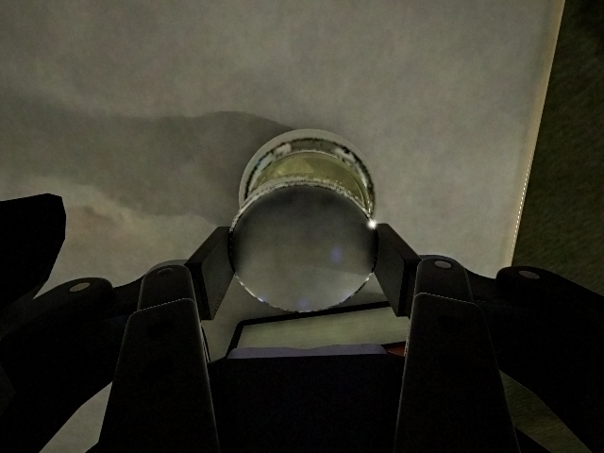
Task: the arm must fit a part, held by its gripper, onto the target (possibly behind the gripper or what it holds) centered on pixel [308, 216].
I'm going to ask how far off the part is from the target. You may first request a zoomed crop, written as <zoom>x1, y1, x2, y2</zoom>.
<zoom>160, 50, 430, 320</zoom>
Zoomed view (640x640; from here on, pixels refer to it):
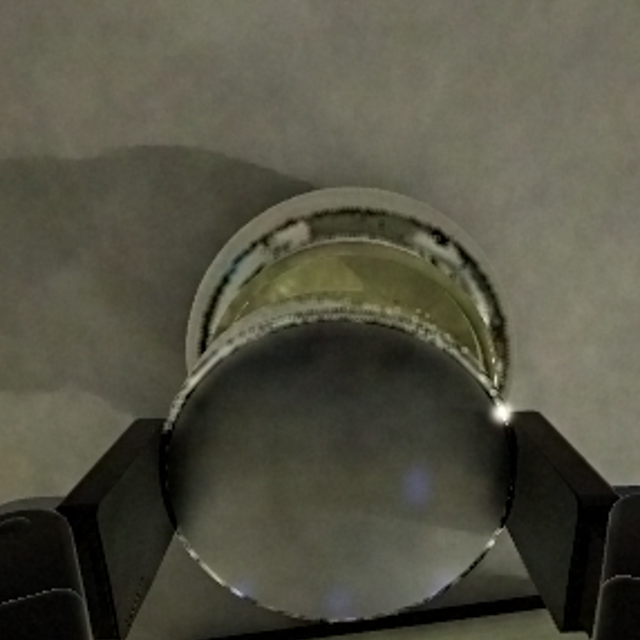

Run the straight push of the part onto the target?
Not yet. Tilt the part's rear end 5° closer to the camera, pivoting on its leading end. Shift the part 2.4 mm right and 8.2 mm closer to the camera. Then push it straight on.

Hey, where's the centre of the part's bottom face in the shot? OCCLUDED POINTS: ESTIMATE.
(338, 452)

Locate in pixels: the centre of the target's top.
(350, 395)

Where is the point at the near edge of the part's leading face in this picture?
(340, 289)

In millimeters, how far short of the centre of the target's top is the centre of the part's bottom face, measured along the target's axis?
10.7 mm

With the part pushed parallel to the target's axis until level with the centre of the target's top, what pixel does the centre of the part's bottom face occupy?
(338, 432)

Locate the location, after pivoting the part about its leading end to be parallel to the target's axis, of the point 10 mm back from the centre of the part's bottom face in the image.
(337, 474)
